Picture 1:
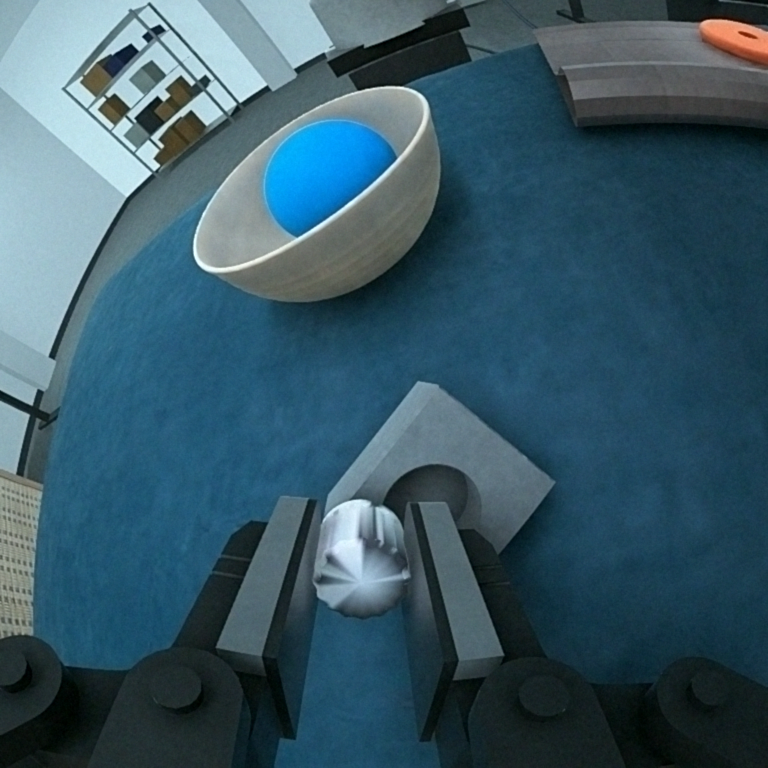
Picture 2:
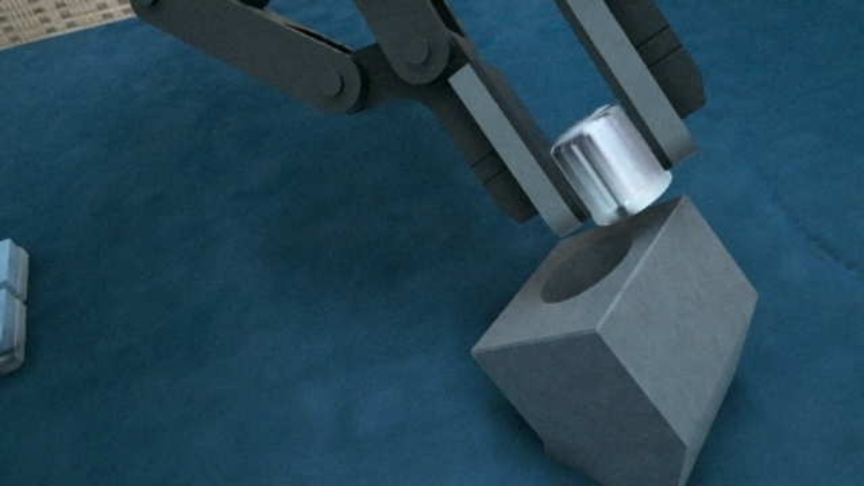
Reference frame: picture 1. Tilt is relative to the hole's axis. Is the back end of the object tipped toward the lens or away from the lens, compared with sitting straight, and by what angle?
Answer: Toward the lens, 2°

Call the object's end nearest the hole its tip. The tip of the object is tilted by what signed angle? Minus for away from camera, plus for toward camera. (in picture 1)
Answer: -2°

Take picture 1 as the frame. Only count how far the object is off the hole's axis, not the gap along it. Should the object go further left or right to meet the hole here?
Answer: right
